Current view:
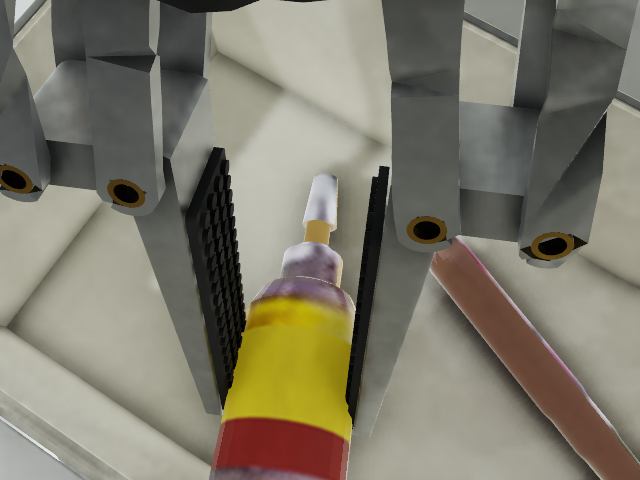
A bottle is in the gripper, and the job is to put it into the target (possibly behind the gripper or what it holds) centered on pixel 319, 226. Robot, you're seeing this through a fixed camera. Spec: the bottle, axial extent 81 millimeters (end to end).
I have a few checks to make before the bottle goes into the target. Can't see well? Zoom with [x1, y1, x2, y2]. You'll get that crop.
[270, 200, 400, 330]
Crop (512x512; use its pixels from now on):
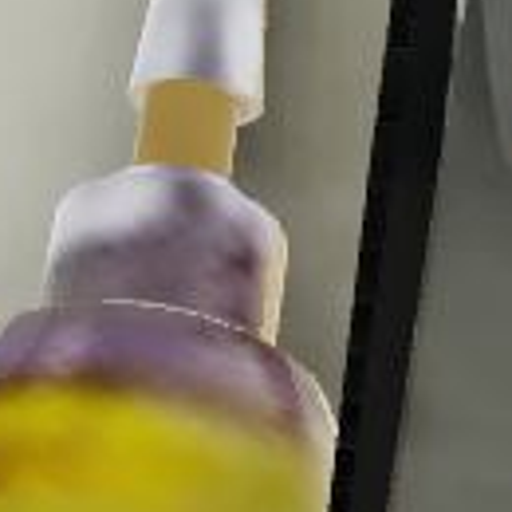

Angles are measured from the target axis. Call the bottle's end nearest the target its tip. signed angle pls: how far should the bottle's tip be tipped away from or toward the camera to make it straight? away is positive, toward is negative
-14°

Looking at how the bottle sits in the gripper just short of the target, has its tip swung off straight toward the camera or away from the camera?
Its tip has swung 14° away from the camera.

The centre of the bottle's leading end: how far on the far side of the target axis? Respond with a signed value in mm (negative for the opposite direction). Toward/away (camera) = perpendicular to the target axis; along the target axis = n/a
-3.9

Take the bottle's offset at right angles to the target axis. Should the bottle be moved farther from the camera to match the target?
Yes

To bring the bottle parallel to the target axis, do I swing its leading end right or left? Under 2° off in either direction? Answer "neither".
neither

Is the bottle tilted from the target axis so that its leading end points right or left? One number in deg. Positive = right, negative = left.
+1

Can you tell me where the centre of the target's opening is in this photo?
(194, 103)

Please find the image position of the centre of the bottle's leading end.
(191, 104)

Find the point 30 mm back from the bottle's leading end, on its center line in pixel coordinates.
(134, 456)

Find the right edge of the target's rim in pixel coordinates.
(250, 110)

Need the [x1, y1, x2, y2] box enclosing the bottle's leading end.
[143, 77, 238, 131]

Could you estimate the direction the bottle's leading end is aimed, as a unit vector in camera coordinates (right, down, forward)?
[0.13, -0.84, 0.53]

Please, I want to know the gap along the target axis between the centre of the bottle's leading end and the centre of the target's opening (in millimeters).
1.6 mm

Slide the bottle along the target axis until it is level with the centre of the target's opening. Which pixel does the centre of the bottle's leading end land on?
(193, 86)

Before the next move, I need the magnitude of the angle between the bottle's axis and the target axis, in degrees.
14°
